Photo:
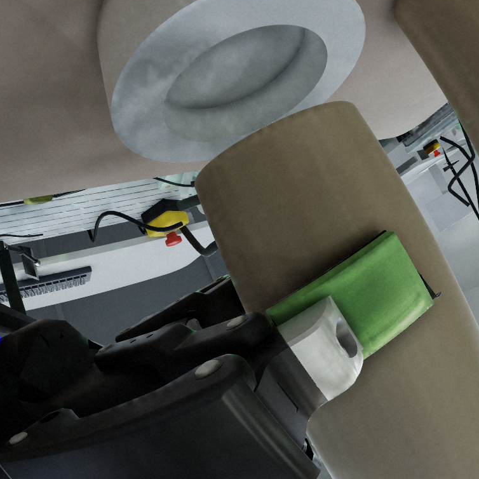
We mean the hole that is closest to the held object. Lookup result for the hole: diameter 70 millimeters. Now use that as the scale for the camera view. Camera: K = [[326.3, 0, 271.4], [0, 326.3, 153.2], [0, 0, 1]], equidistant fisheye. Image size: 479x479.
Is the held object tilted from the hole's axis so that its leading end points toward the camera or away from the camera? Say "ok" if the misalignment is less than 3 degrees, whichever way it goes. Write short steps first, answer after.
If it were straight, the held object would be seen about 69° from end-on
It's seen about 79° from end-on
Its rear end leans 79 - 69 = 10° away from the camera, so its leading end points toward the camera
=> Toward
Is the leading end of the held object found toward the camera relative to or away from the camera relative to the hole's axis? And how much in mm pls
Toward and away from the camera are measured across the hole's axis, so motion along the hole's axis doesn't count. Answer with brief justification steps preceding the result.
Leading end at (273, 145), hole at (249, 92)
Gap along the axis ≈ 23.3 mm
Pushed straight in, it lands at (249, 96)
Its miss has a component of 3.6 px away from the camera
Scale that way ≈ 1.28 px/mm
Offset = 3.6 / 1.28 = 2.8 mm
=> 2.8 mm away
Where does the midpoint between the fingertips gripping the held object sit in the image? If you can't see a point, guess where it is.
(372, 242)
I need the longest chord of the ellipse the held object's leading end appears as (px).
176
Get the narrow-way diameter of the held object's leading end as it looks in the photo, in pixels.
36
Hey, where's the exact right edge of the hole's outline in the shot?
(327, 54)
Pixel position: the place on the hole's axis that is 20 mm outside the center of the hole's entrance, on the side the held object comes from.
(270, 133)
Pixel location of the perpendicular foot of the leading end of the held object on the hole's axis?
(274, 141)
